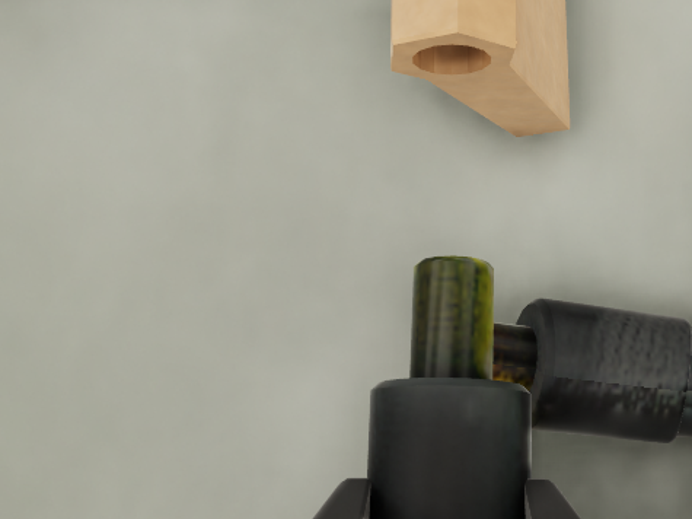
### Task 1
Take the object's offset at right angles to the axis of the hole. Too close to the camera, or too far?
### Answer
Too close.

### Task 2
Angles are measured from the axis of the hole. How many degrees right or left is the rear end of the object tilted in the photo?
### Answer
2° left.

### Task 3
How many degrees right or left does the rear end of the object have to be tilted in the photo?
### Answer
2° right.

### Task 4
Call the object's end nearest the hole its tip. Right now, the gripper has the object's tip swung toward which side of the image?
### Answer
Right
